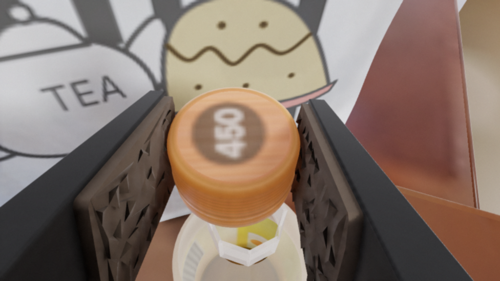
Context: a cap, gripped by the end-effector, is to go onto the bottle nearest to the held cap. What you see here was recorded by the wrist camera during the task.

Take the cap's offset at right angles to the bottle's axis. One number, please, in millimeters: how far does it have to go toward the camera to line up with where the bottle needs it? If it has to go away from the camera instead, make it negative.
+4 mm

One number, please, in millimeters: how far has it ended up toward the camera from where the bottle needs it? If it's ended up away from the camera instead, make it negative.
-4 mm

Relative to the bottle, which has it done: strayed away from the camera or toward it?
away

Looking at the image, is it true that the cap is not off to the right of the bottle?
Yes

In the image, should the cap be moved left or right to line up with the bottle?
Right
